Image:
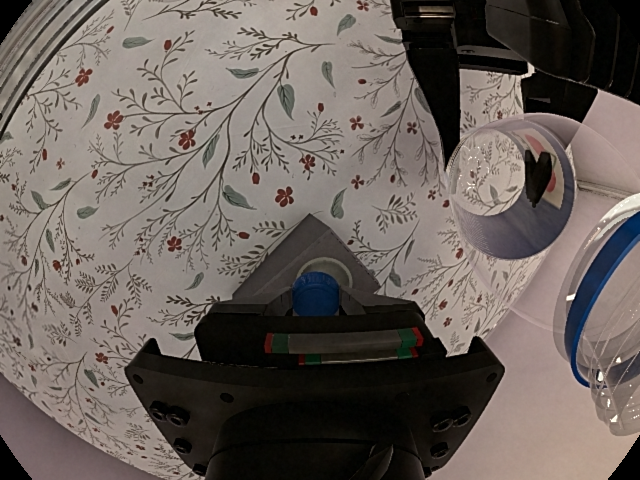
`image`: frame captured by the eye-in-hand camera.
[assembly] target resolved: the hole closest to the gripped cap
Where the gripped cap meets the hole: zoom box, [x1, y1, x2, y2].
[260, 240, 370, 350]
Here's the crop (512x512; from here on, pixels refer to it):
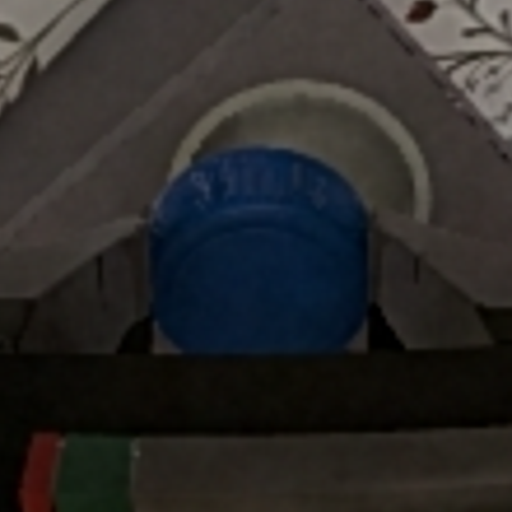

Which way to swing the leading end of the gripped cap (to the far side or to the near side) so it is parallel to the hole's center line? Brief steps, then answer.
If it were straight, the gripped cap would be seen about 27° from end-on
It's seen about 37° from end-on
Its rear end leans 37 - 27 = 10° to the far side, so its leading end points to the near side
Answer: Far side

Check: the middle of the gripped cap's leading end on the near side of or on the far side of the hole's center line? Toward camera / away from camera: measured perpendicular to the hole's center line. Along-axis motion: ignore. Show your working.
Leading end at (260, 240), hole at (298, 204)
Gap along the axis ≈ 15.8 mm
Pushed straight in, it lands at (262, 191)
Its miss has a component of 12.8 px to the near side
Scale that way ≈ 6.14 px/mm
Offset = 12.8 / 6.14 = 2.1 mm
Answer: Near side

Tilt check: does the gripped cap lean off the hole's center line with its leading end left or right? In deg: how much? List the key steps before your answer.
Leading end at (260, 240)
10 mm back along its center line: (259, 286)
If it were straight, that would be at (258, 276)
The difference has a component of 1.2 px right
At about 7.88 px/mm, that's 1.2 / 7.88 = 0.2 mm
Its rear end leans asin(0.2 / 10) = 1° that way, so its leading end points left
Answer: Left, 1 degree

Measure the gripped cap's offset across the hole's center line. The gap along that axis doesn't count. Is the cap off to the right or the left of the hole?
It's off to the left.

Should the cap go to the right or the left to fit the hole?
It should go to the right.
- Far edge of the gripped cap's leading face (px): (258, 325)
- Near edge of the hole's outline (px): (301, 95)
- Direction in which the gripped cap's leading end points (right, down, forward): [0.00, -0.42, 0.91]
